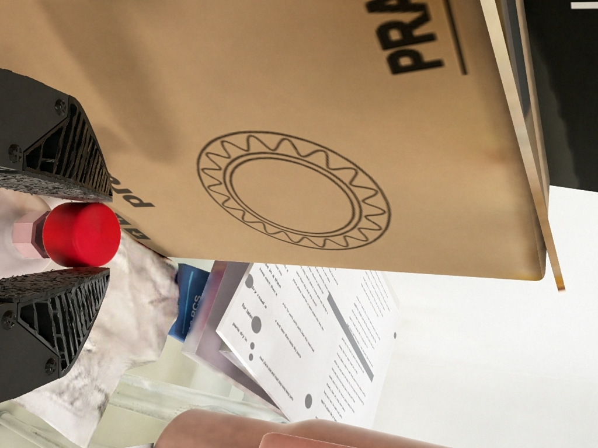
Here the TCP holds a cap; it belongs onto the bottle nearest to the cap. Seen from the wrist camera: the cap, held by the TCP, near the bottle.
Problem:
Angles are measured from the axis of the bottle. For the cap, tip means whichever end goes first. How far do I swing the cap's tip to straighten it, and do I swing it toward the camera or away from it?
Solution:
9°, away from the camera

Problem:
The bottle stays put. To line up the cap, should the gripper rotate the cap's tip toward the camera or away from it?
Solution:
Rotate the tip 9° away from the camera.
